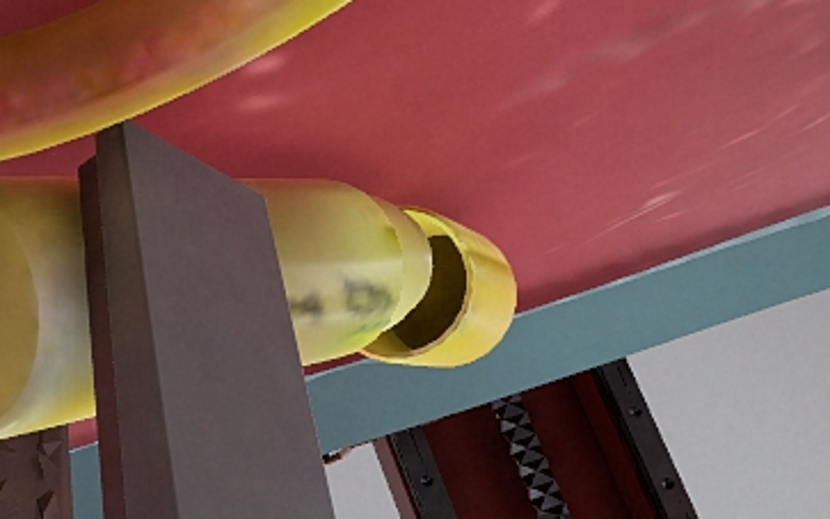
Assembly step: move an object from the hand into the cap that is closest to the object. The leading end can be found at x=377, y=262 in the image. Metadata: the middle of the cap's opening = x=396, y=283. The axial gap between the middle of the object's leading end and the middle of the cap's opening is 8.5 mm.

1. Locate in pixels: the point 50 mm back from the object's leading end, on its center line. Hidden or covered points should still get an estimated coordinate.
x=170, y=286
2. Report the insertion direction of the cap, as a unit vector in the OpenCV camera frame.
[0.52, 0.08, 0.85]
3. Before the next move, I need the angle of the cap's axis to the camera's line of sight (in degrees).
19 degrees
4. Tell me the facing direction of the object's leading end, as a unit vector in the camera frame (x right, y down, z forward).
[0.63, -0.08, 0.78]
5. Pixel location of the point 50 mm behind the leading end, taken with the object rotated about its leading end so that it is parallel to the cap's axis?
x=219, y=213
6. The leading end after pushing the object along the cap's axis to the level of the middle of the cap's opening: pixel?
x=396, y=268
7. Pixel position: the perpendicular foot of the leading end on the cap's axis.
x=377, y=278
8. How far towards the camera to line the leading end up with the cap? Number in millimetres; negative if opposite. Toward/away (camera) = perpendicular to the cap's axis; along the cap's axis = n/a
+0.8
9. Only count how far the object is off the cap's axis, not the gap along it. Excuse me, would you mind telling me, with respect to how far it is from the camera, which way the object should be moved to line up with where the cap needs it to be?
Nearer the camera
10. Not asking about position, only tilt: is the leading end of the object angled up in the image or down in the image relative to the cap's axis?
Up
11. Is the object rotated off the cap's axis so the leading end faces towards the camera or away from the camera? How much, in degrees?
Towards, 5 degrees
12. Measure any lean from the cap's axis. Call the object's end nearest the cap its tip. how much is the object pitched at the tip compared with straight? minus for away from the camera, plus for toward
+5°
